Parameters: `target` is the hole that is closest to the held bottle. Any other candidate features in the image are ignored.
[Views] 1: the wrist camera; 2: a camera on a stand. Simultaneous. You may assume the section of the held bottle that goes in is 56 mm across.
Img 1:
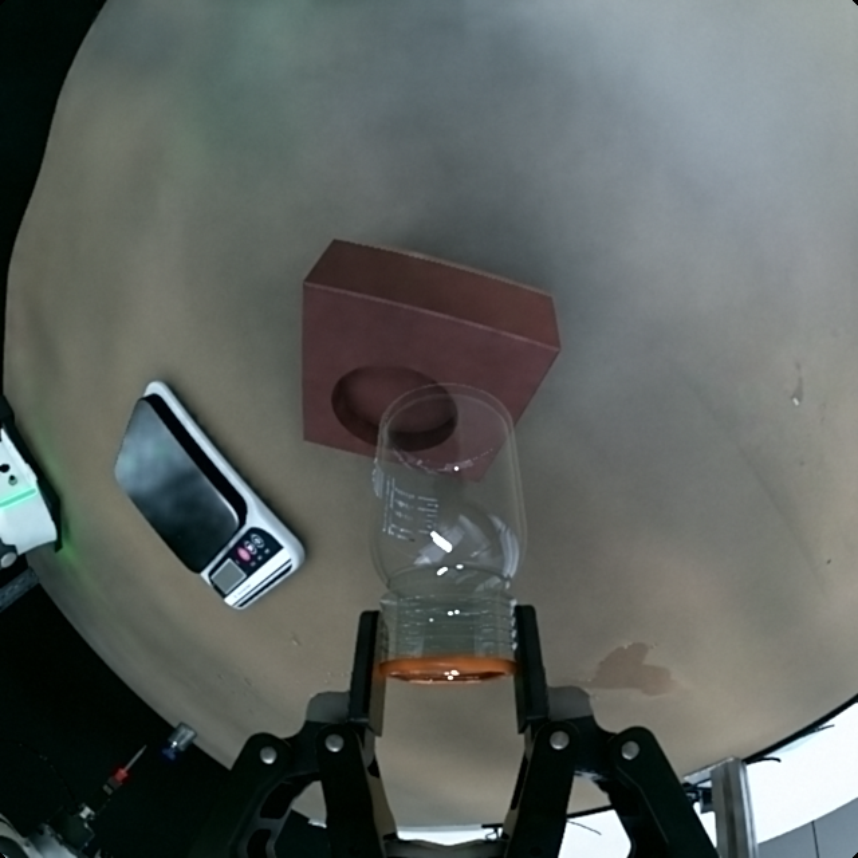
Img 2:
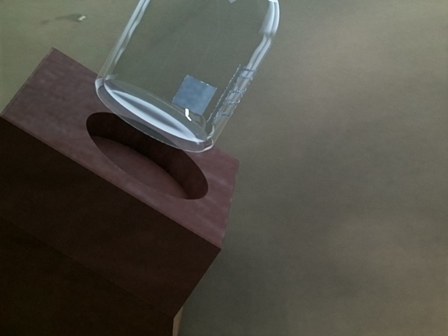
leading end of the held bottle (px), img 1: x=446, y=427
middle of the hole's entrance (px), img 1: x=393, y=412
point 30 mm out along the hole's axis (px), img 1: x=379, y=469
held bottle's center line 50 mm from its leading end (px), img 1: x=447, y=534
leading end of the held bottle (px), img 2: x=150, y=119
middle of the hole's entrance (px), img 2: x=148, y=154
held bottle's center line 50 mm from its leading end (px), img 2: x=209, y=15
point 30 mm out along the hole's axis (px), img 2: x=186, y=95
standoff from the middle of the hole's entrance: 5.2 mm
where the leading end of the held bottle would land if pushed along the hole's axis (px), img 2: x=144, y=129
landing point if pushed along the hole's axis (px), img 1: x=447, y=418
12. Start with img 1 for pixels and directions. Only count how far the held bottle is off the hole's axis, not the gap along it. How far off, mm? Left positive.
-23.5 mm
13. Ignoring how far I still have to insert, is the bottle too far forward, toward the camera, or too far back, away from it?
It's too far forward.
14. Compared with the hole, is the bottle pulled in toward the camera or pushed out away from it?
Pulled in
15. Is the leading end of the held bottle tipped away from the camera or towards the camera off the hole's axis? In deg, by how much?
away, 2.0 degrees
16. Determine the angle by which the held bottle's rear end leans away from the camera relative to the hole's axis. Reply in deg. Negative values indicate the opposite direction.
-2.0
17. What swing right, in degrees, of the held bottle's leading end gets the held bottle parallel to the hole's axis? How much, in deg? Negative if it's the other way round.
+6.5
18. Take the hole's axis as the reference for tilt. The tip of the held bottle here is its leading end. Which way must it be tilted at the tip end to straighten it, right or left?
right
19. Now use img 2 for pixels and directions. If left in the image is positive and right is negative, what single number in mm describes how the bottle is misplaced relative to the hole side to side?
+6.9 mm
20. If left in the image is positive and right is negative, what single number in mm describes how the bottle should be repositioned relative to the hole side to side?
-6.9 mm
